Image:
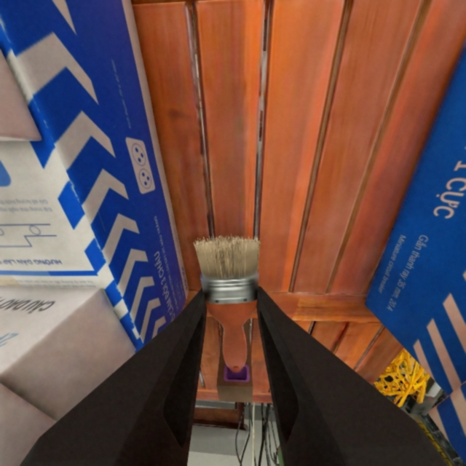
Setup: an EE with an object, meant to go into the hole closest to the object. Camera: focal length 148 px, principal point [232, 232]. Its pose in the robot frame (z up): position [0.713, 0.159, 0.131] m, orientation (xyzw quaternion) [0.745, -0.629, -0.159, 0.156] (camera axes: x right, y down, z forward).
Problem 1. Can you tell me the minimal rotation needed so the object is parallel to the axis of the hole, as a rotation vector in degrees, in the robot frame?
[-1, 4, 0]
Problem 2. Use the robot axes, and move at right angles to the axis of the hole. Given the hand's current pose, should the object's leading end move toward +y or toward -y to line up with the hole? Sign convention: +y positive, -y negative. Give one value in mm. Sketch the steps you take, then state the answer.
Move to the right ≈ 0.1 mm, along [0.20, -0.98, -0.09]
Move further from the camera ≈ -3.1 mm, along [-0.02, 0.09, -1.00]
y: 0.1 × -0.98 + -3.1 × 0.09 = -0.4 mm
So: -0.4
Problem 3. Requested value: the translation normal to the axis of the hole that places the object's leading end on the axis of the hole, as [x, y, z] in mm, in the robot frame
[0.1, -0.4, 3.1]
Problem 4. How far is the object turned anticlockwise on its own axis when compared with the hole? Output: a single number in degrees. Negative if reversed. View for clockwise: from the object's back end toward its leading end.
4
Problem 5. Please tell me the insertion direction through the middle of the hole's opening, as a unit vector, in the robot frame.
[-0.98, -0.20, 0.00]
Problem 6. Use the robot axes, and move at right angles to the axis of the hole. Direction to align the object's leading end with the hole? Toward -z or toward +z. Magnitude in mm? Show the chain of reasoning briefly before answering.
Move to the right ≈ 0.1 mm, along [0.20, -0.98, -0.09]
Move further from the camera ≈ -3.1 mm, along [-0.02, 0.09, -1.00]
z: 0.1 × -0.09 + -3.1 × -1.0 = 3.1 mm
So: 3.1 mm +z
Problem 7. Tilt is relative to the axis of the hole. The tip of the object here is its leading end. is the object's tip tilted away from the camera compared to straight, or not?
yes
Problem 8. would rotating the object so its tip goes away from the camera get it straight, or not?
no
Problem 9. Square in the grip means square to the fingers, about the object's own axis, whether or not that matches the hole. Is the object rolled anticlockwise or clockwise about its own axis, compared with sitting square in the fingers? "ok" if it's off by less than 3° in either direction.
ok
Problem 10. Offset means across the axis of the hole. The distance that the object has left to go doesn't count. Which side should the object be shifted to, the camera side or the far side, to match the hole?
The camera side, 3.1 mm.
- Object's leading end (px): [236, 368]
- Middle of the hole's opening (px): [236, 372]
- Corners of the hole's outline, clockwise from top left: [226, 365], [246, 366], [247, 380], [226, 379]
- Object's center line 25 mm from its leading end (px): [235, 357]
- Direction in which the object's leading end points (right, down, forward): [0.04, 0.87, 0.49]
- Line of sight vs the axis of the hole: 21°
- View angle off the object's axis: 18°
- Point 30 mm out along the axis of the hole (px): [235, 357]
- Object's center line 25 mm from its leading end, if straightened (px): [235, 355]
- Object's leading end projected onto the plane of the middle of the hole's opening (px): [236, 369]
